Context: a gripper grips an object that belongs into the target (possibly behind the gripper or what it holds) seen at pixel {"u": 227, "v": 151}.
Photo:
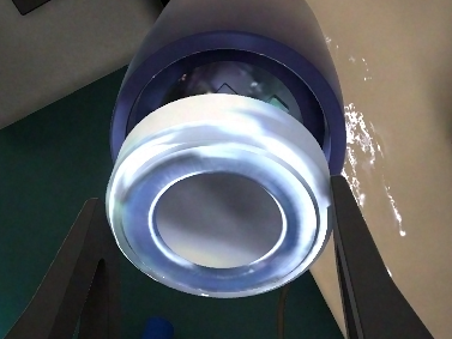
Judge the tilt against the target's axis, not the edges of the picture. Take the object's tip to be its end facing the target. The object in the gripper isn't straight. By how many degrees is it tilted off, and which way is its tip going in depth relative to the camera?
10°, tip toward the camera
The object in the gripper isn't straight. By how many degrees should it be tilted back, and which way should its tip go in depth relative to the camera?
10°, tip away from the camera
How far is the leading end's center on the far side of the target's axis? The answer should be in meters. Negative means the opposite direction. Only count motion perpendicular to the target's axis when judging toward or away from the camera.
0.0039
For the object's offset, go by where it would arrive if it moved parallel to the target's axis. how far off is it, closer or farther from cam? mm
farther, 3.9 mm
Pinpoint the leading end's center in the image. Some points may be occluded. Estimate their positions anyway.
(222, 190)
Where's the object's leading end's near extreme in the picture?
(233, 94)
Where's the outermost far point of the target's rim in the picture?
(217, 237)
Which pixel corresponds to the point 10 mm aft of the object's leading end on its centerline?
(220, 213)
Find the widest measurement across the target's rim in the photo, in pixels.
204
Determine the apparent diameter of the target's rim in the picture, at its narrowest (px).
187
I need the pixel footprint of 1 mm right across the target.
3.3
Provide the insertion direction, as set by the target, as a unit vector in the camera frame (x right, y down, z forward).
[0.04, -0.50, 0.87]
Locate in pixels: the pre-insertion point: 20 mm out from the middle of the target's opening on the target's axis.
(224, 181)
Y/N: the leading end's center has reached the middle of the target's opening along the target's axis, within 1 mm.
No
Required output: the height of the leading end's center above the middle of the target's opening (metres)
0.0177
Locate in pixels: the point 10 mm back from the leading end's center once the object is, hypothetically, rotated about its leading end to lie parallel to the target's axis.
(220, 207)
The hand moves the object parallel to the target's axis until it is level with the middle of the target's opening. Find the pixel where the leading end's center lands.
(225, 163)
